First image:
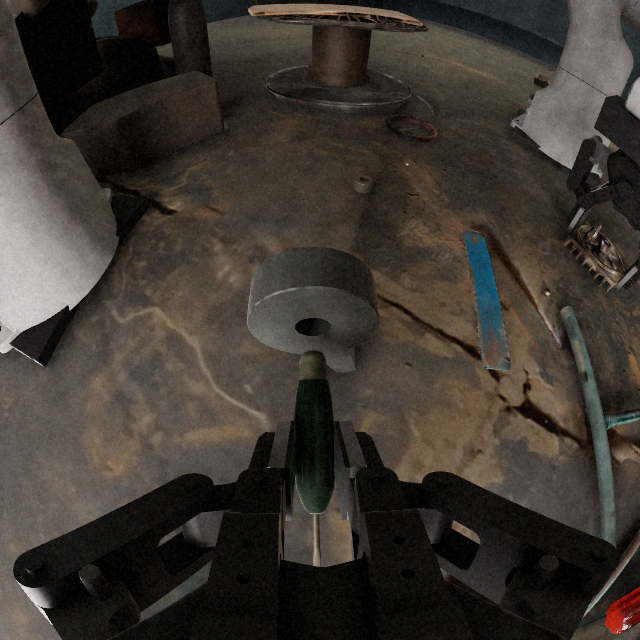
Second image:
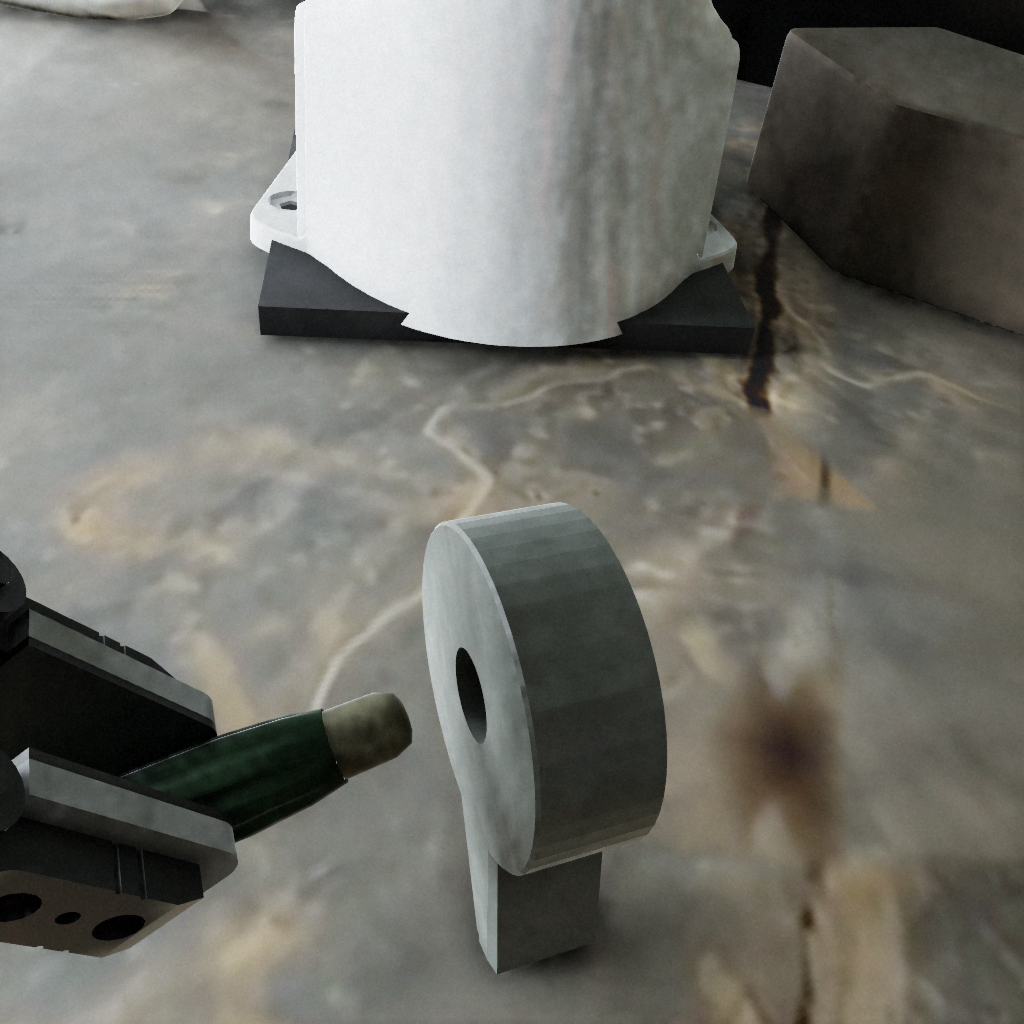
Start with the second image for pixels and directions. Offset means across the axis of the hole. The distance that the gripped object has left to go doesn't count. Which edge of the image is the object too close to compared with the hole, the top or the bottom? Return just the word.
bottom

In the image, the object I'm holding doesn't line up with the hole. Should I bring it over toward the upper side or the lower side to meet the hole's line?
upper

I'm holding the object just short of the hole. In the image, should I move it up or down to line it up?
up

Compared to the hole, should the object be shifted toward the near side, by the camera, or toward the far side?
Toward the near side, 2 mm.

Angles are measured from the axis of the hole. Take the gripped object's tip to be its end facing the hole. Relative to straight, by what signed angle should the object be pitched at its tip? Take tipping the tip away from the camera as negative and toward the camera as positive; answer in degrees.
-12°

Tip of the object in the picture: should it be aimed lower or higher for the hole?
lower

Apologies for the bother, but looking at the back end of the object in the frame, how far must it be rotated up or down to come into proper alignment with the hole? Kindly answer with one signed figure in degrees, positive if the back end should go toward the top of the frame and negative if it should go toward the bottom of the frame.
+9°
